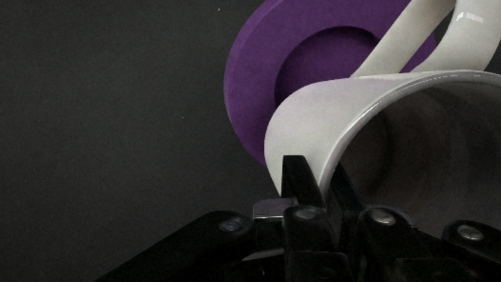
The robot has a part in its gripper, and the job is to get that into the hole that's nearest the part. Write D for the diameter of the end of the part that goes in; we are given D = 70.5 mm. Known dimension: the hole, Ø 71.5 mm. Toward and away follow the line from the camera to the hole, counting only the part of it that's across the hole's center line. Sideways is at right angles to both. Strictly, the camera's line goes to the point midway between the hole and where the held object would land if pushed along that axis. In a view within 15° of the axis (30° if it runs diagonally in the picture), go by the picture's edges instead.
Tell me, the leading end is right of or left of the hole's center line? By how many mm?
24.2 mm left
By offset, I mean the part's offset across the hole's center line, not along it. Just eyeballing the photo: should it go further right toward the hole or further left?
It should go further right.
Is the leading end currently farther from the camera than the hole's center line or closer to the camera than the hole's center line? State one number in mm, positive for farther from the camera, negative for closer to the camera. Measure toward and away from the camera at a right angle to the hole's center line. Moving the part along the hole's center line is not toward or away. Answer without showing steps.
6.7
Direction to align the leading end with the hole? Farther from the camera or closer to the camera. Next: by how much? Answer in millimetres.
6.7 mm closer
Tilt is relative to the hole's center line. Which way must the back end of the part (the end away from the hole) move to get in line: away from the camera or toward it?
Away from the camera
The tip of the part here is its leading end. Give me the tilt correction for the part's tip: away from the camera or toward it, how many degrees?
Toward the camera, 17°
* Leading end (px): (328, 145)
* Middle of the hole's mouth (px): (335, 87)
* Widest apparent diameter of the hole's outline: 129 px
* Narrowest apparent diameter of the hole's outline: 109 px
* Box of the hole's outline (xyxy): [274, 25, 395, 144]
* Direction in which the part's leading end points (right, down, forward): [-0.04, -0.10, 0.99]
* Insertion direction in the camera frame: [-0.15, -0.39, 0.91]
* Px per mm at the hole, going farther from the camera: 1.5
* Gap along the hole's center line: 28.3 mm
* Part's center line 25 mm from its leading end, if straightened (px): (347, 169)
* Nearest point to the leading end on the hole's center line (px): (356, 107)
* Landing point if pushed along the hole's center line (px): (310, 123)
